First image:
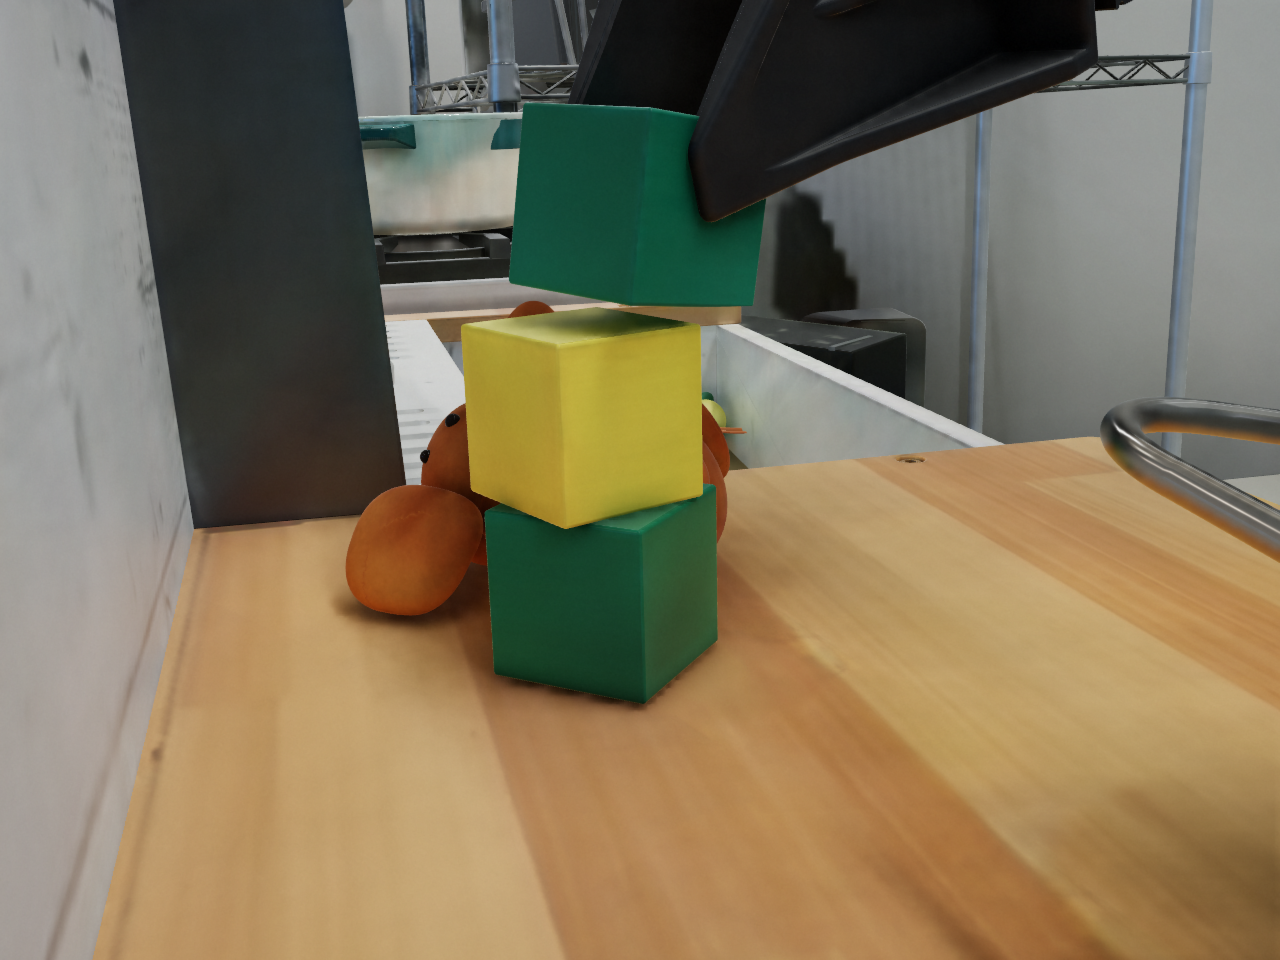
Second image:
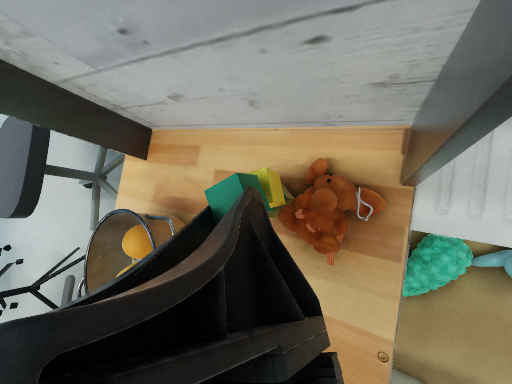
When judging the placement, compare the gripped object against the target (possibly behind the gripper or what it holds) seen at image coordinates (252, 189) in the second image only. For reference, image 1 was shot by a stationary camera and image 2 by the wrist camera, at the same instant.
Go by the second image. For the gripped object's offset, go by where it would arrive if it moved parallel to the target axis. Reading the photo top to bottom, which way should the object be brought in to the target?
Toward the top
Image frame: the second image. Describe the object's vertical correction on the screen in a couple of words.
Move it up
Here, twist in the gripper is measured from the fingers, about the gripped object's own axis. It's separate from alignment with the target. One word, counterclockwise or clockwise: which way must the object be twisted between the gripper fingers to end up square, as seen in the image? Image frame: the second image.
clockwise
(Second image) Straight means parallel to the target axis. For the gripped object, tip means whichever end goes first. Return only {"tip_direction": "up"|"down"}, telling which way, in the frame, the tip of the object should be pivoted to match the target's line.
{"tip_direction": "down"}
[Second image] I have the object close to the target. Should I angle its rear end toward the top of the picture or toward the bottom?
Top
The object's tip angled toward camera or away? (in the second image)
away
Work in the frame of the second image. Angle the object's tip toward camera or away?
toward
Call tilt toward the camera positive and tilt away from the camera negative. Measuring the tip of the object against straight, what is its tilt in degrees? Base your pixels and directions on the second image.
-2°
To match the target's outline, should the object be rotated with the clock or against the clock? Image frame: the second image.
with
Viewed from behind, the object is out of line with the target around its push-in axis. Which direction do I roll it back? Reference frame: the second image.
Clockwise
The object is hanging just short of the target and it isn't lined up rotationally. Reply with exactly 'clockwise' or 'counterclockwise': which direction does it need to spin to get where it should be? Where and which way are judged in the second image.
clockwise
